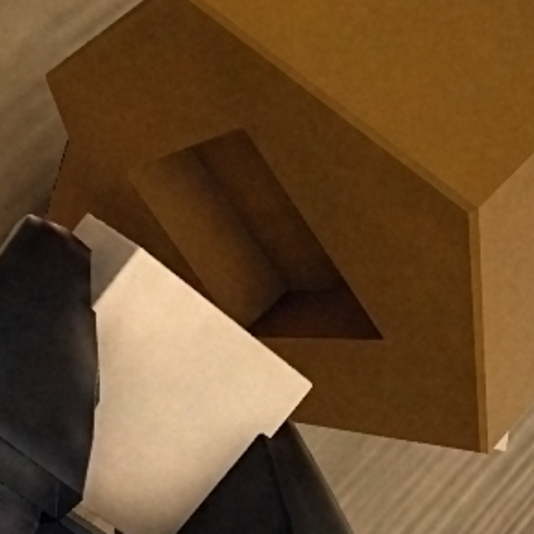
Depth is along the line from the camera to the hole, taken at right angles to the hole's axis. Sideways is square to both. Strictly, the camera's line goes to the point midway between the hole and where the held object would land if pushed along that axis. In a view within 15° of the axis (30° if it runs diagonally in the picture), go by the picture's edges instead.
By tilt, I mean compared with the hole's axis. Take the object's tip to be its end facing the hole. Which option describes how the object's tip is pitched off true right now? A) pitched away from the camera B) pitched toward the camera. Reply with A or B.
B

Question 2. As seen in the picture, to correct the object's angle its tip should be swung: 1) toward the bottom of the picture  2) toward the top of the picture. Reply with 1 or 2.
1

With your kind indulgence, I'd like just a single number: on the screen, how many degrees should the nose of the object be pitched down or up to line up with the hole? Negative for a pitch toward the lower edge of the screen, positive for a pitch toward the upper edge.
-9.3°

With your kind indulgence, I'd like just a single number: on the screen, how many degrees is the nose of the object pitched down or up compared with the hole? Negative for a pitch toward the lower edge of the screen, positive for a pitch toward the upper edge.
+9.3°
